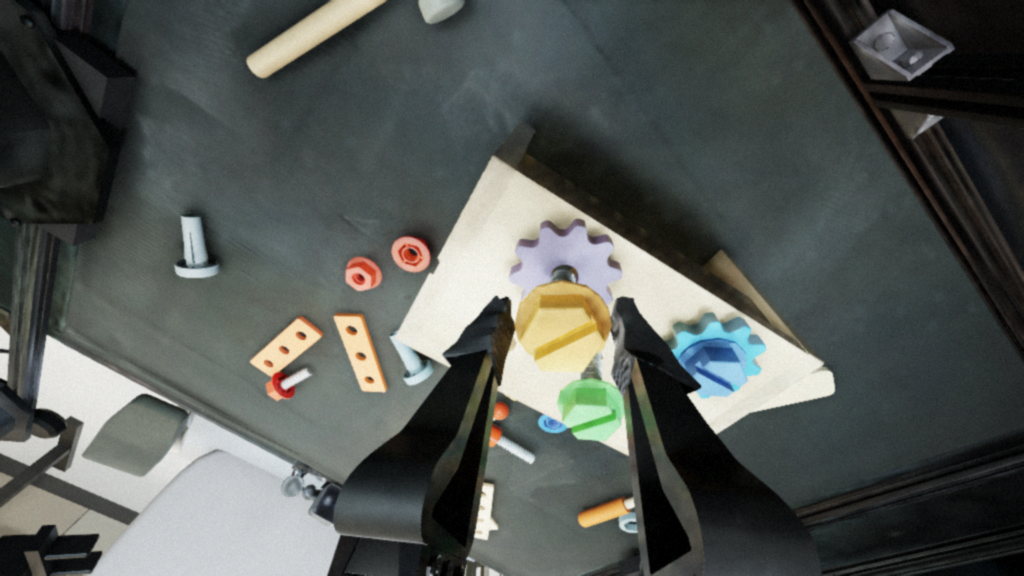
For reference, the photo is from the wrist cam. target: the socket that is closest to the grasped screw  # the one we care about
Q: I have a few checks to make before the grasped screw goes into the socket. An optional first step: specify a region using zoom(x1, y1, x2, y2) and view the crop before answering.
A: zoom(500, 240, 610, 350)
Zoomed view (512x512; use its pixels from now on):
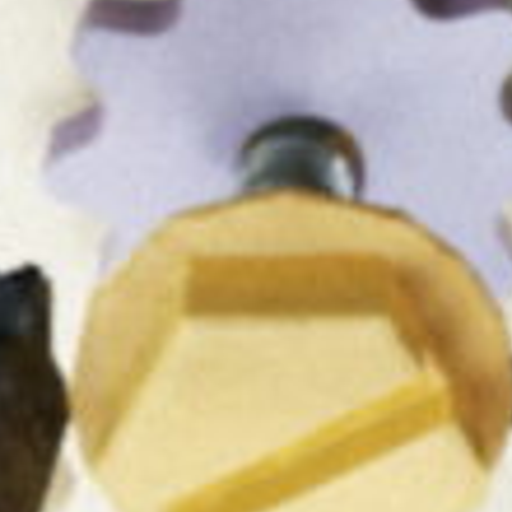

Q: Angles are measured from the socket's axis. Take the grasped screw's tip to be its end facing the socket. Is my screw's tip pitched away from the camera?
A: Yes.

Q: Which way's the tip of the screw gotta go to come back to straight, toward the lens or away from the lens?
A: Toward
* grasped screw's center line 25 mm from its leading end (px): (295, 282)
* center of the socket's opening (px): (300, 173)
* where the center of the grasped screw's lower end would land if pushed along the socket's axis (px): (297, 173)
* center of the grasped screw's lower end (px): (297, 184)
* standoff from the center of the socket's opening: 2.3 mm
